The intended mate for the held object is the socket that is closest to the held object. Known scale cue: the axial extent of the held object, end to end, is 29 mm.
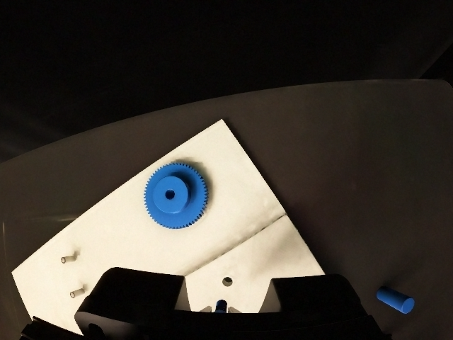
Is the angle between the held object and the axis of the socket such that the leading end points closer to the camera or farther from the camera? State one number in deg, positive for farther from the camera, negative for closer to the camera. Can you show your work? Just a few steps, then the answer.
If it were straight, the held object would be seen about 22° from end-on
It's seen about 29° from end-on
Its back end leans 29 - 22 = 7° farther from the camera, so its leading end points closer to the camera
=> -7
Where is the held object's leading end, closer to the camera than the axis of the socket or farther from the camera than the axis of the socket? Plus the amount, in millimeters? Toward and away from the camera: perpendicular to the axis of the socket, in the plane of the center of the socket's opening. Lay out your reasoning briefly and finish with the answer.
Leading end at (221, 303), socket at (227, 281)
Gap along the axis ≈ 28.9 mm
Pushed straight in, it lands at (225, 292)
Its miss has a component of 10.7 px farther from the camera
Scale that way ≈ 1.05 px/mm
Offset = 10.7 / 1.05 = 10.2 mm
=> farther, 10.2 mm
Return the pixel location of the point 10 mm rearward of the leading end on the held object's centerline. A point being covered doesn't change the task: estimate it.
(221, 310)
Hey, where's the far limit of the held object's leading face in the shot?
(220, 308)
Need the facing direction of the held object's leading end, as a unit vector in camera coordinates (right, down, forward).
[0.04, 0.08, 1.00]
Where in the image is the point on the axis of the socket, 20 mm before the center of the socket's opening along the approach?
(225, 288)
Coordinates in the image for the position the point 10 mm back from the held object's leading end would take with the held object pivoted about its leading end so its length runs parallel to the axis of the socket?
(220, 308)
